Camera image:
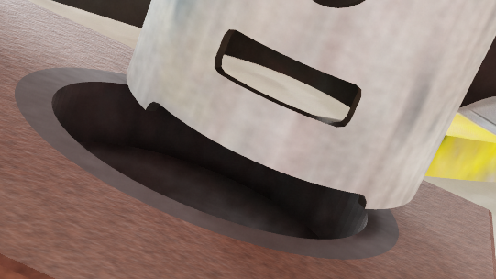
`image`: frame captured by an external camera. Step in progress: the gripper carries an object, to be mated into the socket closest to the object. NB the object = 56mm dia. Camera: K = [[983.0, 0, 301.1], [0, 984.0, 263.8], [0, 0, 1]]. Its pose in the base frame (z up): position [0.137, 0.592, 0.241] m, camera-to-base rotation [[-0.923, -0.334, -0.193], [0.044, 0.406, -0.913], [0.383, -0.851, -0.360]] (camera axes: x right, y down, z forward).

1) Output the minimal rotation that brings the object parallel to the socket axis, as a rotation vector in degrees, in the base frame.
[3, 0, 0]
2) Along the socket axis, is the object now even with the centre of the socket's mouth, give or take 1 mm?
no
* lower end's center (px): (275, 126)
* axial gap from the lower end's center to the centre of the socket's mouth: 7.3 mm
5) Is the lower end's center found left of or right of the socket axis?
right
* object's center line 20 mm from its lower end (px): (319, 24)
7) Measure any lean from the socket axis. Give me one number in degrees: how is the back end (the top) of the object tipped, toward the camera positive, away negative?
+3°
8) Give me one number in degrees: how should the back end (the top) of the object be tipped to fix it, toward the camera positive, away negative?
-3°
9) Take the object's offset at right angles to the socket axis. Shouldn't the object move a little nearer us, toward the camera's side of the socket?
Yes
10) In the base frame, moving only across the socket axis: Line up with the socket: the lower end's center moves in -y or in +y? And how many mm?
+y, 5.1 mm
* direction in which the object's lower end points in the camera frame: [-0.38, 0.82, 0.41]
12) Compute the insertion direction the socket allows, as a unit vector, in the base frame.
[0.00, 0.00, -1.00]
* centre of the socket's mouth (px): (215, 154)
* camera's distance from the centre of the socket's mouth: 17.6 cm
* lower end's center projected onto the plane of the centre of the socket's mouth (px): (260, 162)
